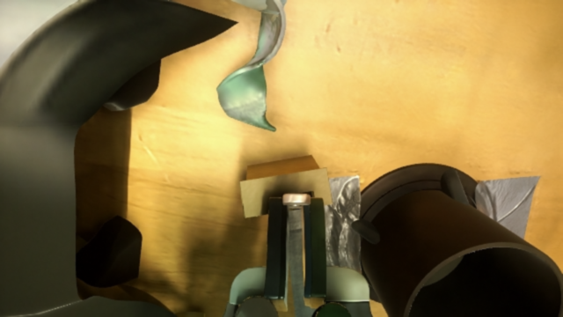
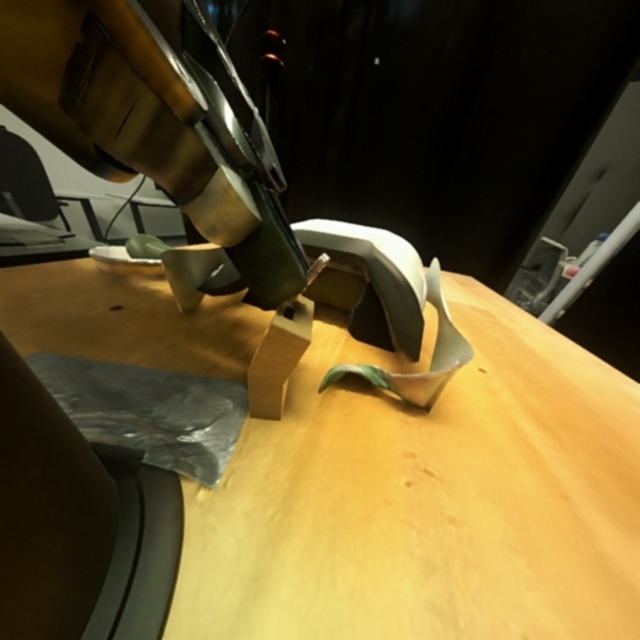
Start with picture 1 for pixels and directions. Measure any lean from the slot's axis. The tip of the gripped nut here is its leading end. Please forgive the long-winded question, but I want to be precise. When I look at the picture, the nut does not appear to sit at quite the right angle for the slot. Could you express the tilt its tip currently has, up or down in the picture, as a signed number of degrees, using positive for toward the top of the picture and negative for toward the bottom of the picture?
-10°

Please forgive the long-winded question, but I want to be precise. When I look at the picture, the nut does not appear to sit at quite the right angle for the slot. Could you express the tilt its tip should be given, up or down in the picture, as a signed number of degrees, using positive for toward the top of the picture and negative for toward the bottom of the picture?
+10°

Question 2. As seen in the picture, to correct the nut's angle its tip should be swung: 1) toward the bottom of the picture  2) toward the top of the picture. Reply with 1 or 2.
2

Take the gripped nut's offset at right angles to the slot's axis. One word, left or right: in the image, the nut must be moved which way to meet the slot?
right

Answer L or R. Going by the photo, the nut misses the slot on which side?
L

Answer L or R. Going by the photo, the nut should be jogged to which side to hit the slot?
R

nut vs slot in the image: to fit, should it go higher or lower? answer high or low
high

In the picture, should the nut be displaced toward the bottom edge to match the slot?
No

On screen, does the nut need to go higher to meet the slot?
Yes

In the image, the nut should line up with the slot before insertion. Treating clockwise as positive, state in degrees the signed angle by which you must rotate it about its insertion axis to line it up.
-10°
